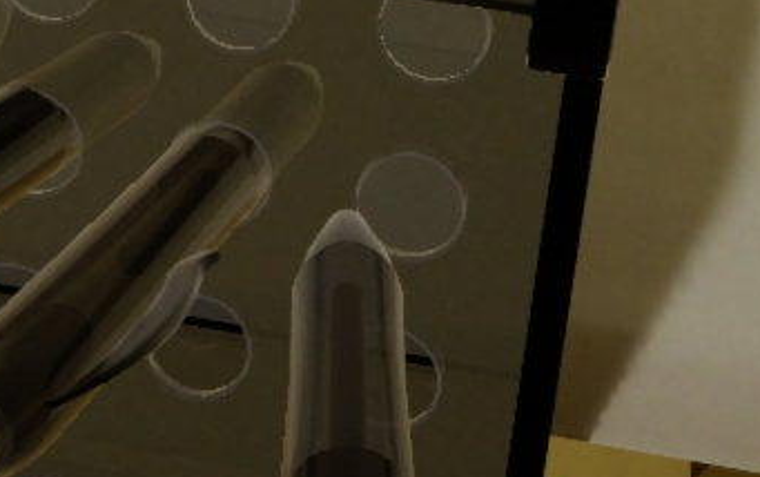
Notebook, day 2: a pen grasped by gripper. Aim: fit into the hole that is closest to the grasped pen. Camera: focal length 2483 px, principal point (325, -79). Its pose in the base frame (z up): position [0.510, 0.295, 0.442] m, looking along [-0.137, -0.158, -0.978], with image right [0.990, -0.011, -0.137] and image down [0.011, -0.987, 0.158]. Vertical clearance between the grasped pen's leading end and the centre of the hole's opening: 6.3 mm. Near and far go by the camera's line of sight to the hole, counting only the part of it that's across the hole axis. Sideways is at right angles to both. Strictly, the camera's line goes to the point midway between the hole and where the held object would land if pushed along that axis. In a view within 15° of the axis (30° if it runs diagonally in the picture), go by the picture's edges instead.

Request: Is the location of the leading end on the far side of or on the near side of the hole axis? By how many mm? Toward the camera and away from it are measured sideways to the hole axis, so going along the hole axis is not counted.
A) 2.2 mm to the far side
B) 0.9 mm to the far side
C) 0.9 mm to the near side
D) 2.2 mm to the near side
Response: A
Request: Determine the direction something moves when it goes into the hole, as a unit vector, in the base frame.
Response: [0.00, 0.00, -1.00]
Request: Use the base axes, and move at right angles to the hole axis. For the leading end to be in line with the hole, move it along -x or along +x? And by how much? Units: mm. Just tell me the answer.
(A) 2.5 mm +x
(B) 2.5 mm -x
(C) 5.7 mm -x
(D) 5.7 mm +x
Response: D
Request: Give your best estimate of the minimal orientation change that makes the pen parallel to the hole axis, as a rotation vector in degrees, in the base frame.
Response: [-8, -7, 0]
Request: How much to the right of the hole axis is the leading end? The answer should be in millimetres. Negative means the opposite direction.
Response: -5.3
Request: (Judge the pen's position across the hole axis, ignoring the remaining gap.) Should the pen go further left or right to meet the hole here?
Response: right
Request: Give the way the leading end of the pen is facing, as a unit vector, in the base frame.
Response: [-0.13, 0.14, -0.98]
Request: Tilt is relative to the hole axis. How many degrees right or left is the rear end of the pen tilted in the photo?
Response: 10° right.
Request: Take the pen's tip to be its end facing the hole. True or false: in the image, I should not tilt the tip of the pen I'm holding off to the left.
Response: True
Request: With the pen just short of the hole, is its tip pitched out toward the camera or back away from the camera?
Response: Out toward the camera
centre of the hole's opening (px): (409, 207)
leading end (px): (346, 222)
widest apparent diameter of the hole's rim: 105 px
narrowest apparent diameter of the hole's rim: 100 px
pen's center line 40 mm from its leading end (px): (347, 413)
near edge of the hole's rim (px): (429, 160)
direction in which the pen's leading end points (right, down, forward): [0.01, -0.30, 0.95]
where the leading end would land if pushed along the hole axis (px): (354, 205)
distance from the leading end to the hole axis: 5.7 mm
